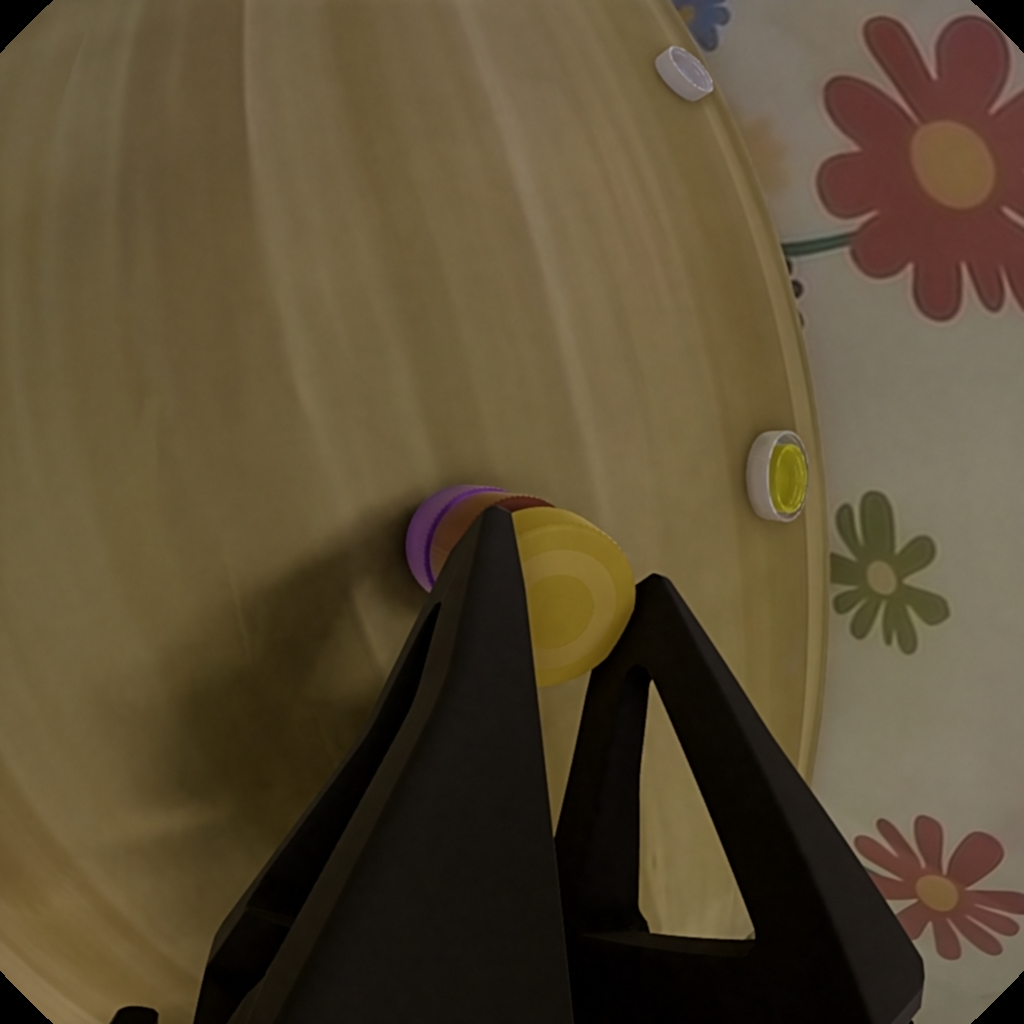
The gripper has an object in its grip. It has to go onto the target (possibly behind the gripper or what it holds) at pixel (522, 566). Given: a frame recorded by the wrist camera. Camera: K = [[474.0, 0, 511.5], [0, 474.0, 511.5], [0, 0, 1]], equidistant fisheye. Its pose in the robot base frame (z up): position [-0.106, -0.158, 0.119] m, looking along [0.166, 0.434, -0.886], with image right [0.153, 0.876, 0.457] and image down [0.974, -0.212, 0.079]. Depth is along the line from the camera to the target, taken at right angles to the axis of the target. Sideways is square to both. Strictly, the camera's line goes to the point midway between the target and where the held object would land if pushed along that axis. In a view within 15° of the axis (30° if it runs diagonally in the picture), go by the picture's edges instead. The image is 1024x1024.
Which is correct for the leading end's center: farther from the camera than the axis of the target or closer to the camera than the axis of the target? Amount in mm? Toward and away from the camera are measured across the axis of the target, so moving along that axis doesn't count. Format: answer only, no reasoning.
Closer, 3.9 mm
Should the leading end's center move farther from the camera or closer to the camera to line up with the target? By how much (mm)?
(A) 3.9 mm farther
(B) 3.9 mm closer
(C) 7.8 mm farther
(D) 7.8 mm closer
A
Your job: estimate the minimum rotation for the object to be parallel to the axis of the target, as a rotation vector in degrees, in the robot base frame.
[-14, -7, 0]
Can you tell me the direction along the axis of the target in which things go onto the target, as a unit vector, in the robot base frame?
[0.00, 0.00, -1.00]
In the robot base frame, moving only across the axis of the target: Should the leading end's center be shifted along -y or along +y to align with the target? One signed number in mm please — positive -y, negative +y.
-4.8
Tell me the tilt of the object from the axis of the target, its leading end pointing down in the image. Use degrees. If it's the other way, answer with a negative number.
-14
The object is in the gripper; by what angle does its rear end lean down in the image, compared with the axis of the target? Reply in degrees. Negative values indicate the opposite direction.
14
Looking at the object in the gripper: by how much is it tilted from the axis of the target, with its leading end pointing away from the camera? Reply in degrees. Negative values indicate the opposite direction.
8
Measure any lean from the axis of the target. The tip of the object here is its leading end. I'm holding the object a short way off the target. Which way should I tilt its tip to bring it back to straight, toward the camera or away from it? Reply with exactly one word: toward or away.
toward
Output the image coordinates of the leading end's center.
[536, 587]
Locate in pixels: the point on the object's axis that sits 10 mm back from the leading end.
[554, 612]
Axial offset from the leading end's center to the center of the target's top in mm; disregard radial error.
13.8 mm
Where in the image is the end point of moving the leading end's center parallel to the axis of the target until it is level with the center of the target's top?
[502, 572]
